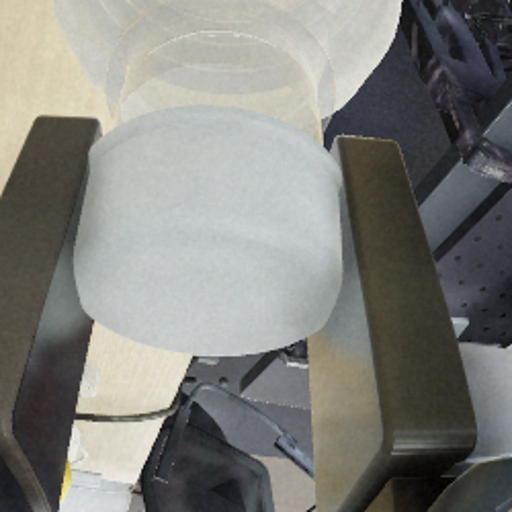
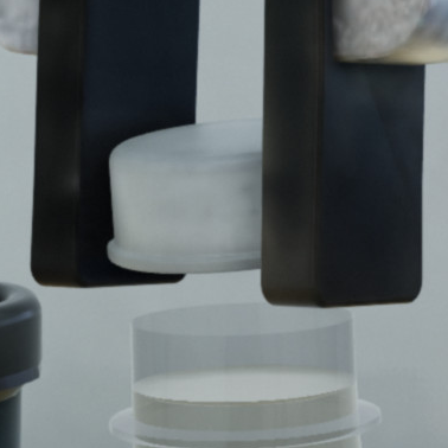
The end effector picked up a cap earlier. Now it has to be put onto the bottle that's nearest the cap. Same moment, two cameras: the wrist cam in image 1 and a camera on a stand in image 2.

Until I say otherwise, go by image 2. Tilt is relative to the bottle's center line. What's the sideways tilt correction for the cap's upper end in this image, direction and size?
Right, 3.3°
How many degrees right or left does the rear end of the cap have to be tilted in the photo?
3.3° right.
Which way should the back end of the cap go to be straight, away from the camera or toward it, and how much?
Away from the camera, 4.8 degrees.
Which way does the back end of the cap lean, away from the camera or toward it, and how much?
Toward the camera, 4.8 degrees.
